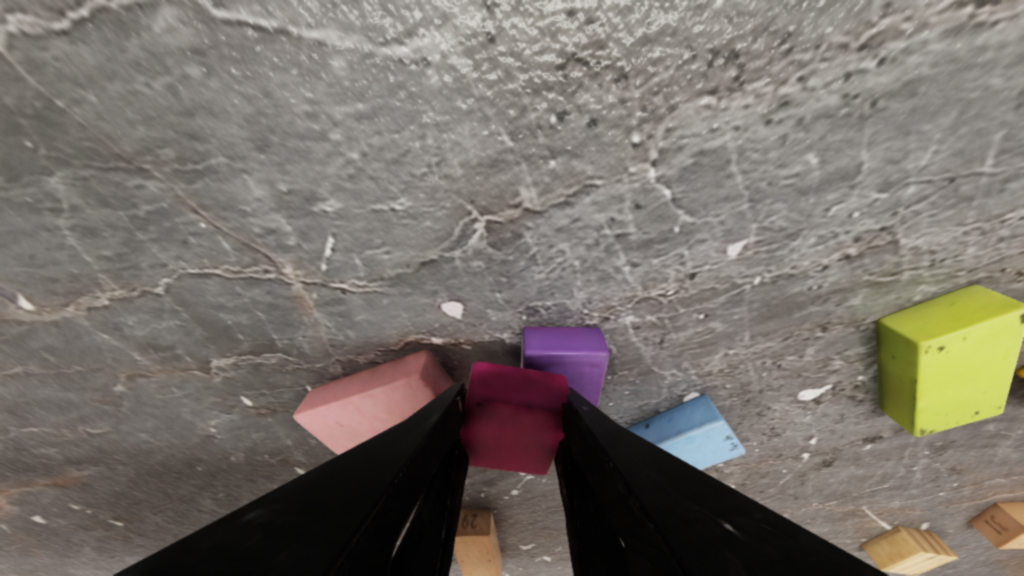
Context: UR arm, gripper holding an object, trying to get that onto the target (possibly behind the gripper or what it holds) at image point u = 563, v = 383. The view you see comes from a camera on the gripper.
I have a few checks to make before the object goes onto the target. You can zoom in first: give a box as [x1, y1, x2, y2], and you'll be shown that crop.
[360, 190, 670, 500]
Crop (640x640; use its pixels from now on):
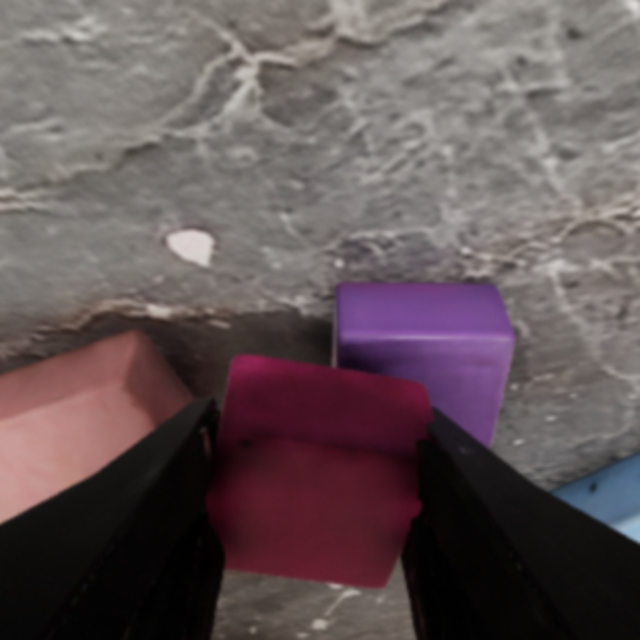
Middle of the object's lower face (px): [311, 433]
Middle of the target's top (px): [419, 398]
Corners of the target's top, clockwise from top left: [337, 334], [519, 337], [491, 454], [332, 452]
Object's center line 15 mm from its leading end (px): [311, 517]
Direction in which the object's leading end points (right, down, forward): [0.00, -0.48, 0.88]
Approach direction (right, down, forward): [0.00, -0.51, 0.86]
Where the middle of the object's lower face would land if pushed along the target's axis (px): [312, 386]
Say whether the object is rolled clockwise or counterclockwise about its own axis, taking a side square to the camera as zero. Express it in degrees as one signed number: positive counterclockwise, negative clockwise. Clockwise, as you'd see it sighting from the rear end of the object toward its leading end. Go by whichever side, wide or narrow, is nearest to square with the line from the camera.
-11
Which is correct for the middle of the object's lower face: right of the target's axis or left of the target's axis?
Left
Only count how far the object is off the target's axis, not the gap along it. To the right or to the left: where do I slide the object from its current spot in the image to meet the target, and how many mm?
To the right, 18.7 mm
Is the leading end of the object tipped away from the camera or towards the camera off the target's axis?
Away
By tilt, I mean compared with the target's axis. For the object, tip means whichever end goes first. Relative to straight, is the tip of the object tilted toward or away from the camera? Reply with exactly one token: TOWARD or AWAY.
AWAY
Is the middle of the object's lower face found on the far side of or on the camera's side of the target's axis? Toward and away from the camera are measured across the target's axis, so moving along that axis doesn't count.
Camera's side
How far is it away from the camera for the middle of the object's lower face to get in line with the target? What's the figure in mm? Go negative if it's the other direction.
+4.8
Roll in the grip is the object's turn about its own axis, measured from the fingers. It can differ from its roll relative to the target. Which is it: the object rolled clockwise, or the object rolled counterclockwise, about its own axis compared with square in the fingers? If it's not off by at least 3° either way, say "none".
Clockwise
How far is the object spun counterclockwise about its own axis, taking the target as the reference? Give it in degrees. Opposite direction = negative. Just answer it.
-11
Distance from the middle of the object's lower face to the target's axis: 19.3 mm
